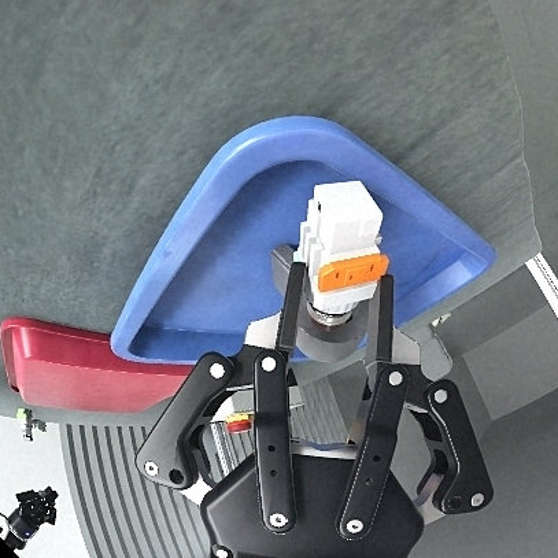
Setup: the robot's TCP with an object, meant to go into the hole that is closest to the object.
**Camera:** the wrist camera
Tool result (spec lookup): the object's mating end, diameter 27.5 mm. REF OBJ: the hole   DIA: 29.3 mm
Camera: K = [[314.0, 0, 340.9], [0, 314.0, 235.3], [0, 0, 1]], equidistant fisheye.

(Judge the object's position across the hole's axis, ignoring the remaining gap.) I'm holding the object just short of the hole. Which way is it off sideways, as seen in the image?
Left.
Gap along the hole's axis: 1.7 mm

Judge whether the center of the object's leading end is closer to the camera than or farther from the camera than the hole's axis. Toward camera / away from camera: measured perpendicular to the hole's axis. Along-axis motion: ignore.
Closer
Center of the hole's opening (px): (334, 301)
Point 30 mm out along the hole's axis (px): (341, 276)
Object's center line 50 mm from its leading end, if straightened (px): (338, 271)

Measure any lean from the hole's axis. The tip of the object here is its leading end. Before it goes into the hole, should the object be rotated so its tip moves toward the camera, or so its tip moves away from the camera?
It should be rotated so its tip moves away from the camera.
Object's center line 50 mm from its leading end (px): (339, 255)
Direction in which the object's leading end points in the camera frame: [-0.13, 0.71, 0.69]
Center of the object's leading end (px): (328, 315)
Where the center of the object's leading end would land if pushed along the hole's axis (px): (327, 316)
